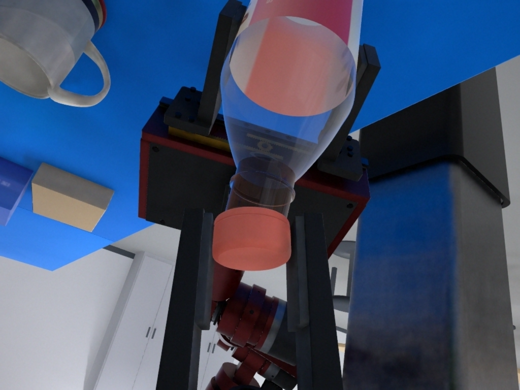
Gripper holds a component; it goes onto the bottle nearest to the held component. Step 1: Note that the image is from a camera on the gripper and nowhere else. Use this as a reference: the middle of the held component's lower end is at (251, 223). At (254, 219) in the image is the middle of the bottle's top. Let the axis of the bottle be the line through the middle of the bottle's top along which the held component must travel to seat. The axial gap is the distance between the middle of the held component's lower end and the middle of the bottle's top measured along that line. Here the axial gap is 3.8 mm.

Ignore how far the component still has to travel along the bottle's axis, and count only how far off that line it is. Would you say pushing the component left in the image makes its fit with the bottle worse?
Yes

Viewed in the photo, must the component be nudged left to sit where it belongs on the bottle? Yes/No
No

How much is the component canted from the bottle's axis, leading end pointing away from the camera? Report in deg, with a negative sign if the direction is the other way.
6

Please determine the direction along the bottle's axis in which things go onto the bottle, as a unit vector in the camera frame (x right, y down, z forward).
[0.21, -0.88, 0.43]

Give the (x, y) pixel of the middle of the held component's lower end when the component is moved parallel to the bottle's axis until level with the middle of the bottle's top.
(254, 214)

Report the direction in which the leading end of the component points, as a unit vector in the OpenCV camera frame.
[0.01, -0.86, 0.51]

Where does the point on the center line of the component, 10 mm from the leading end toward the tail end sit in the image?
(251, 247)

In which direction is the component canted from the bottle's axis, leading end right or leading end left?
left

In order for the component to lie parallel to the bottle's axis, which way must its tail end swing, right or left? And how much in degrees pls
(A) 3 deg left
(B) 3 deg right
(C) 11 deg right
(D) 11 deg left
D

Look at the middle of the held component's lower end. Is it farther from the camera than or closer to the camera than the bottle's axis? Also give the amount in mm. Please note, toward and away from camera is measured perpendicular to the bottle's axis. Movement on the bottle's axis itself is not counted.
closer, 5 mm

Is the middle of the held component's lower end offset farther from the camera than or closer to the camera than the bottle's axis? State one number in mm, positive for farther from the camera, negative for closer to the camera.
-5

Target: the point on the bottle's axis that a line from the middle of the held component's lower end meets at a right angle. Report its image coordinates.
(252, 228)
